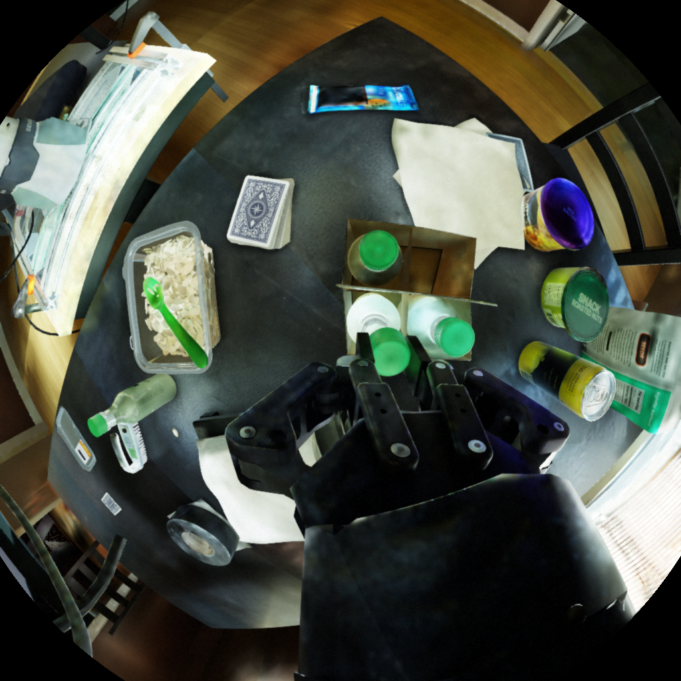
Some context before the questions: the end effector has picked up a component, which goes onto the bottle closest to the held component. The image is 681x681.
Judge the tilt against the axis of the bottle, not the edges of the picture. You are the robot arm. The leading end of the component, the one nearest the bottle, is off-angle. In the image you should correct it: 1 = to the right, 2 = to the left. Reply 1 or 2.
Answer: 1

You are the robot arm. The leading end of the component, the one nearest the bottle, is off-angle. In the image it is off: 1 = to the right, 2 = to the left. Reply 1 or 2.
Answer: 2

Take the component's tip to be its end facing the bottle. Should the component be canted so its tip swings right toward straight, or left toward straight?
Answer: Right

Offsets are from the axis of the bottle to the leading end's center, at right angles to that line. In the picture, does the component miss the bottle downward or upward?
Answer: It misses downward in the picture.

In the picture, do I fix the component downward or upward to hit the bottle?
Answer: Fix it upward in the picture.

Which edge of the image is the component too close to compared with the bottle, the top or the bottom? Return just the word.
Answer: bottom

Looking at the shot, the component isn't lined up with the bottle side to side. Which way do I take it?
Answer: Left

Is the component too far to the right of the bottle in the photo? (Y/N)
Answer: Y

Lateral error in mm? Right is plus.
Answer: 5.6 mm

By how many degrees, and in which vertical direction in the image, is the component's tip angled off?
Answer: 15° up
